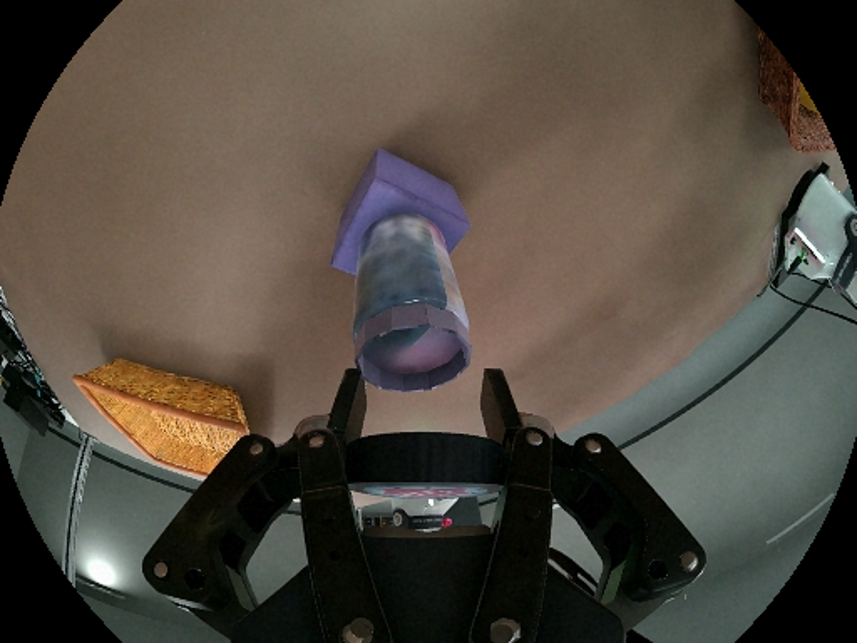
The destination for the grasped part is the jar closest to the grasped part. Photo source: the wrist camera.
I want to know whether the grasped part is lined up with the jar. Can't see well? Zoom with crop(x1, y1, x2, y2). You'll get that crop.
crop(310, 310, 560, 560)
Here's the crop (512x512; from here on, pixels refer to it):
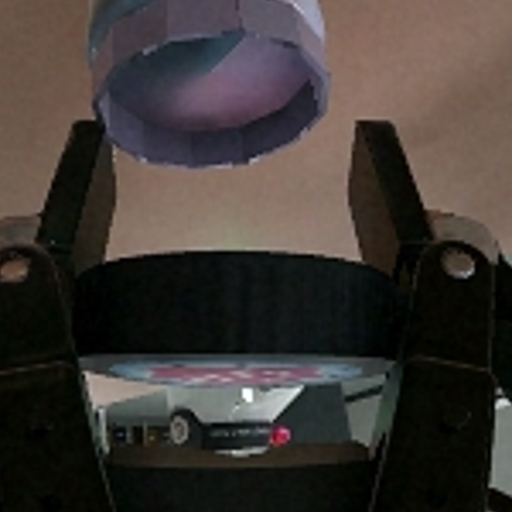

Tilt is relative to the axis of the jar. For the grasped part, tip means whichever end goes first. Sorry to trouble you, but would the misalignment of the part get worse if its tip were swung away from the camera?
No

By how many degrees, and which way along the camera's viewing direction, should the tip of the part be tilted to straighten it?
4° away from the camera

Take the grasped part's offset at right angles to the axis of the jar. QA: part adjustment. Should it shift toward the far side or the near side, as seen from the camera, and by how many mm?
Near side, 2.5 mm

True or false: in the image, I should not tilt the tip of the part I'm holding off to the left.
False

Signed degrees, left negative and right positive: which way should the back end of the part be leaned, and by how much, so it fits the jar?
+7°

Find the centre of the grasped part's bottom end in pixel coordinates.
(235,295)

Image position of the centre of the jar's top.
(213,110)

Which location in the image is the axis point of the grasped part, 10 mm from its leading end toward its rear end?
(235,354)

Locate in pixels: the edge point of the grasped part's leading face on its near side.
(227,248)

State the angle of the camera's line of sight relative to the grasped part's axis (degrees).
77

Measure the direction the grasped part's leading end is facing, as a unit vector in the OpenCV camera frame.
[0.00, -0.79, 0.61]

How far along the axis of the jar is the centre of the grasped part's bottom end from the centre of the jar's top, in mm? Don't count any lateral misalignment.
35.4 mm

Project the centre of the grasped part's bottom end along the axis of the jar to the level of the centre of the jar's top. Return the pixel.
(214,117)

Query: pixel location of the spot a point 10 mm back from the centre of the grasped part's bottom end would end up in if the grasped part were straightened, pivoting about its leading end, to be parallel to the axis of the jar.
(243,353)
